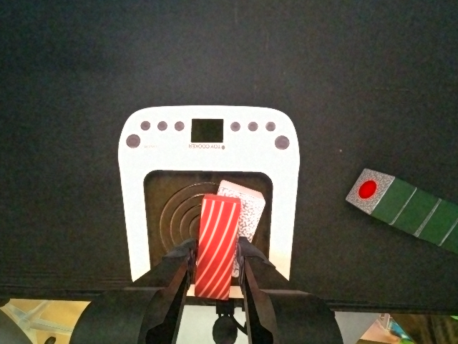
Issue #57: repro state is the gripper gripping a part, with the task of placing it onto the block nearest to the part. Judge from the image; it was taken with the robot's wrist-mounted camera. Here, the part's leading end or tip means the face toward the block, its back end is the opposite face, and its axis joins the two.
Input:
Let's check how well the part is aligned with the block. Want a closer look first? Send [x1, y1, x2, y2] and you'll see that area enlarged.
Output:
[120, 150, 290, 320]
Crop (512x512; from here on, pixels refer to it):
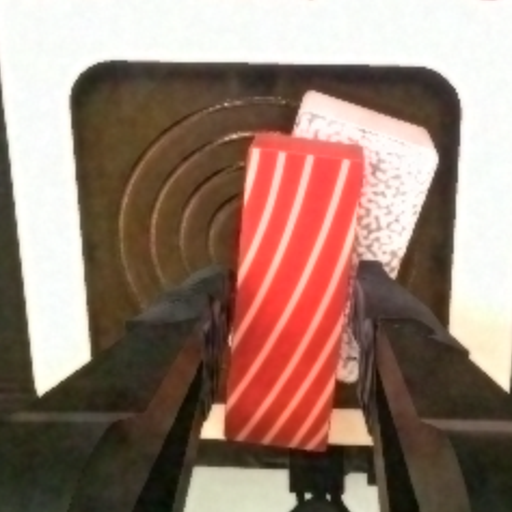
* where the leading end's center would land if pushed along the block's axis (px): (298, 259)
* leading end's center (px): (294, 282)
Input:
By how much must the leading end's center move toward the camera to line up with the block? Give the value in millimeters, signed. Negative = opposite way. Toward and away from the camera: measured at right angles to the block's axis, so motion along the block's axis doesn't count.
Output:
2.5
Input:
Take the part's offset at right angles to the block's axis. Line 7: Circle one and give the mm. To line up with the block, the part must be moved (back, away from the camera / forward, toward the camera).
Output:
Forward, toward the camera, 2.5 mm
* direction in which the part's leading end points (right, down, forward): [0.04, -0.20, 0.98]
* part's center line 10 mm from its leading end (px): (289, 308)
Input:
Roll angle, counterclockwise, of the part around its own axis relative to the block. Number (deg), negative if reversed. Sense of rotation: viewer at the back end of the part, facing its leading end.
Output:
11
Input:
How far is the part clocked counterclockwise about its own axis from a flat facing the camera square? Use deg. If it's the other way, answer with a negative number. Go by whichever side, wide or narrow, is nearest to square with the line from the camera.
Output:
3
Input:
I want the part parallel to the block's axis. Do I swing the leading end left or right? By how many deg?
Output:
0°
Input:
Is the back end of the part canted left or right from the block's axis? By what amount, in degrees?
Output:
0°
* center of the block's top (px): (328, 254)
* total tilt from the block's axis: 0°
